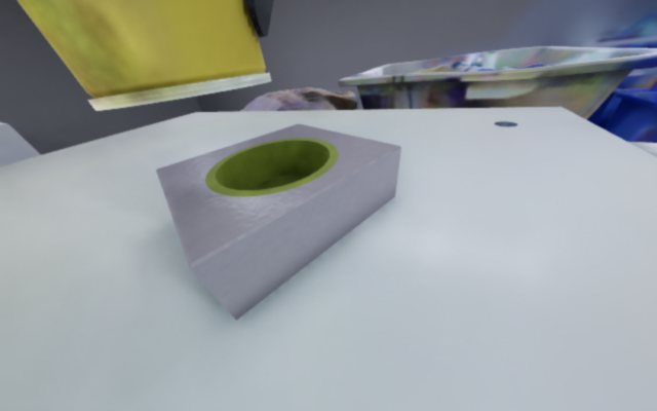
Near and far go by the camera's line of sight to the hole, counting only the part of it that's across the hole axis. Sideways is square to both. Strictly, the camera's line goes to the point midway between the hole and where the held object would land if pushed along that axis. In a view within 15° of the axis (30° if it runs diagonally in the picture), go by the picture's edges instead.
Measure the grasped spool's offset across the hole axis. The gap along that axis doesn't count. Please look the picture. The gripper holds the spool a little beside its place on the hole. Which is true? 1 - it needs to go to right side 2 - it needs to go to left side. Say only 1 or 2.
1
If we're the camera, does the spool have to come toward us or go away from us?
away from us
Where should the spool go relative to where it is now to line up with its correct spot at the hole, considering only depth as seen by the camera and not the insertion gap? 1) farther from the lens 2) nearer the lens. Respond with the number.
1
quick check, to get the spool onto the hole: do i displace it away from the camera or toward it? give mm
away from the camera, 7.7 mm
